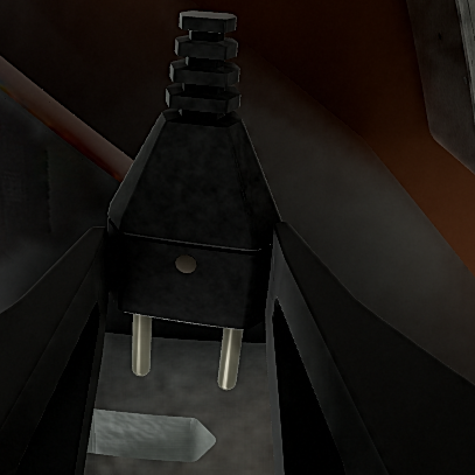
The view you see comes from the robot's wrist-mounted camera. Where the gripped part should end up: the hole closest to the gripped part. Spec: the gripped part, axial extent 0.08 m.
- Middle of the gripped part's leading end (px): [183, 381]
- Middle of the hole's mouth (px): [140, 435]
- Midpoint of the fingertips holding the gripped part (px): [188, 248]
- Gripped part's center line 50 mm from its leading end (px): [197, 177]
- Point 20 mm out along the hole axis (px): [142, 375]
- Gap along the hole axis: 17 mm
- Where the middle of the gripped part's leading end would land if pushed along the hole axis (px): [178, 432]
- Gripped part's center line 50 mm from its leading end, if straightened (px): [201, 177]

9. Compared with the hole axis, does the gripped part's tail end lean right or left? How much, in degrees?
Left, 1°

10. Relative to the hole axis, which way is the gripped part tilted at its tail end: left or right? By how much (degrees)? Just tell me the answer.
Left, 1°

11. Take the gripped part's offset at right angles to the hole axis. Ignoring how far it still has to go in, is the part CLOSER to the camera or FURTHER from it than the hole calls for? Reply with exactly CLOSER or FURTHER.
FURTHER

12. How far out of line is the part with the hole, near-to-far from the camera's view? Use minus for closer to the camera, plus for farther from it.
+2 mm

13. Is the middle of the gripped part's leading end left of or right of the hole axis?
Right

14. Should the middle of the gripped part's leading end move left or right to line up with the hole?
Left
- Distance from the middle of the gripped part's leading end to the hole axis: 9 mm
